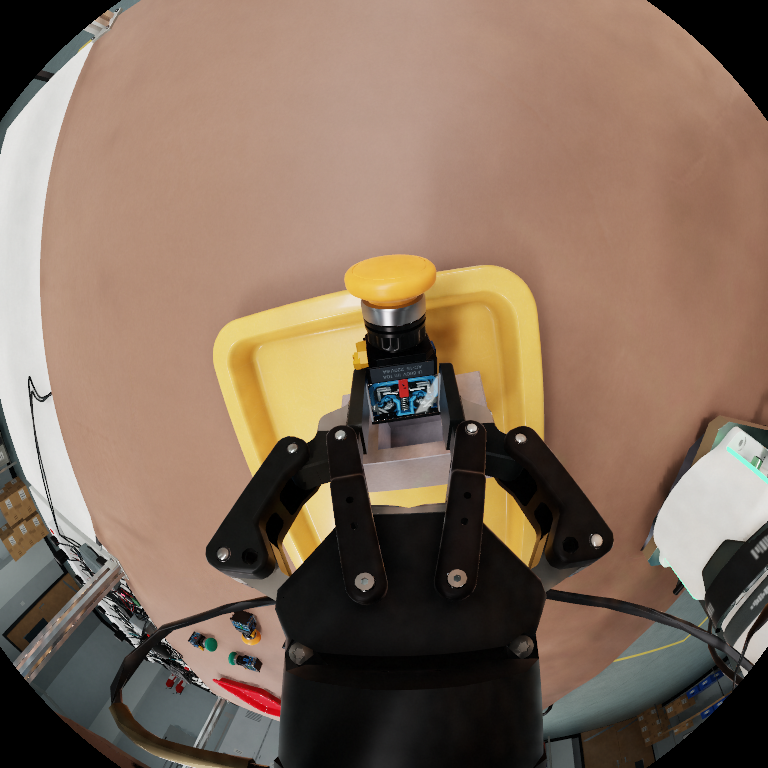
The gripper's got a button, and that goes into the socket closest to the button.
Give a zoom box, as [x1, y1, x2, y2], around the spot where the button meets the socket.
[220, 200, 550, 530]
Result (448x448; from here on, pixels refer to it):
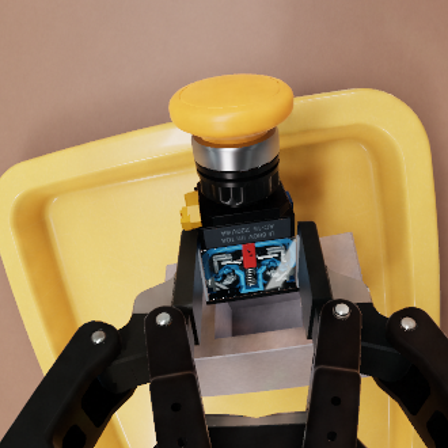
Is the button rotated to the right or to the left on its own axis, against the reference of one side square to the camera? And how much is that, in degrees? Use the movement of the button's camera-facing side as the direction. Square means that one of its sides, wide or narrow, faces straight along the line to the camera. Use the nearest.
4° right
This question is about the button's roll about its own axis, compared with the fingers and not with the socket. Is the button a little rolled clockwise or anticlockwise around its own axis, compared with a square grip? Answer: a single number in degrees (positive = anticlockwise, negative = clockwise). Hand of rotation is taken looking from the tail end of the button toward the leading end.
6
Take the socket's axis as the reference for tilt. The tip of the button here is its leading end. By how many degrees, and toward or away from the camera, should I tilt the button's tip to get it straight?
8 degrees, away from the camera.
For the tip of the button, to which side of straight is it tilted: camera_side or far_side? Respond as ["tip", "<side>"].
["tip", "camera_side"]
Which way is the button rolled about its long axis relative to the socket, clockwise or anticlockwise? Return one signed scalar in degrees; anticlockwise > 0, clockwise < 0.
8
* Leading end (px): (248, 274)
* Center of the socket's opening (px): (256, 302)
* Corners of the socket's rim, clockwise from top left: (215, 281), (296, 267), (302, 326), (214, 339)
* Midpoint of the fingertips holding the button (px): (249, 242)
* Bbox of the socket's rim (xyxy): [214, 267, 302, 339]
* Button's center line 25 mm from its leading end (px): (243, 224)
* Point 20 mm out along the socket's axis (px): (245, 278)
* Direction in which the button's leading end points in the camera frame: [0.11, 0.76, 0.64]
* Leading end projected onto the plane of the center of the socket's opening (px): (260, 302)
